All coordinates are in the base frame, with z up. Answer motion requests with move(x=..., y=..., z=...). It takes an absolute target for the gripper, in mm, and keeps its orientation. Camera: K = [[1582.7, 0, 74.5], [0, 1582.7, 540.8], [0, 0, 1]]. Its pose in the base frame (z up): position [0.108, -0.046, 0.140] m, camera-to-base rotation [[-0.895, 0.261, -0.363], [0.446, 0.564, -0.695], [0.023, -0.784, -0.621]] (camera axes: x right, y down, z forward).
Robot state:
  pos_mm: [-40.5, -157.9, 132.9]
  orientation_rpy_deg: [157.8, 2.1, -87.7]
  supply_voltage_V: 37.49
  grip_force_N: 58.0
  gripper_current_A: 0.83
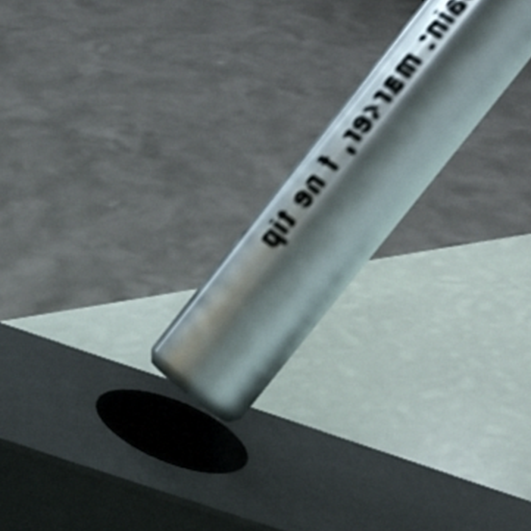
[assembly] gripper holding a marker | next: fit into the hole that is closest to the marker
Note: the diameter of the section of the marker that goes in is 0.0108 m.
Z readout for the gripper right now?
132.9
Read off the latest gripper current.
0.83 A
